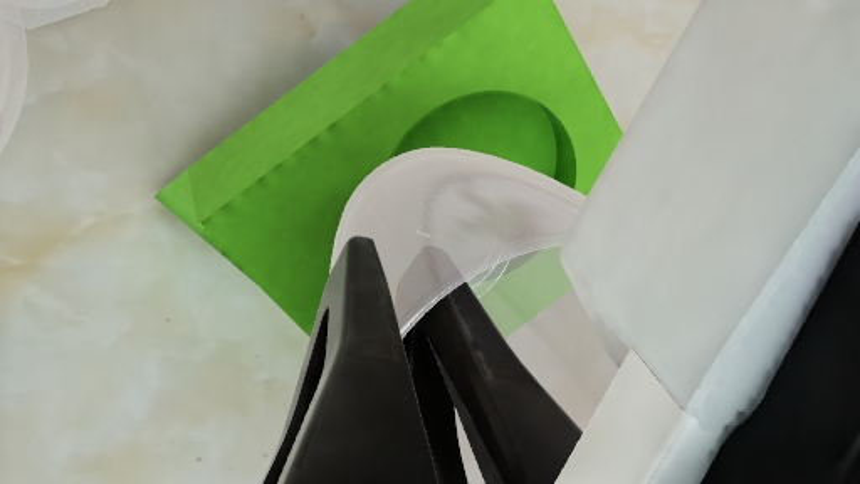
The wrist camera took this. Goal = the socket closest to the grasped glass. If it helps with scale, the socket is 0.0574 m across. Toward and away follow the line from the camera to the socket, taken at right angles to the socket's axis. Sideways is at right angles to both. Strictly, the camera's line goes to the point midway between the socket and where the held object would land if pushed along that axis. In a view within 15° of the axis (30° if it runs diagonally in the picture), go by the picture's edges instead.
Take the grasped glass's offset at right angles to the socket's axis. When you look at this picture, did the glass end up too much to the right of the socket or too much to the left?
left
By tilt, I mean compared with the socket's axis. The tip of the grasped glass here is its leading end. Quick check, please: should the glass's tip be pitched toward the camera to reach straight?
Yes
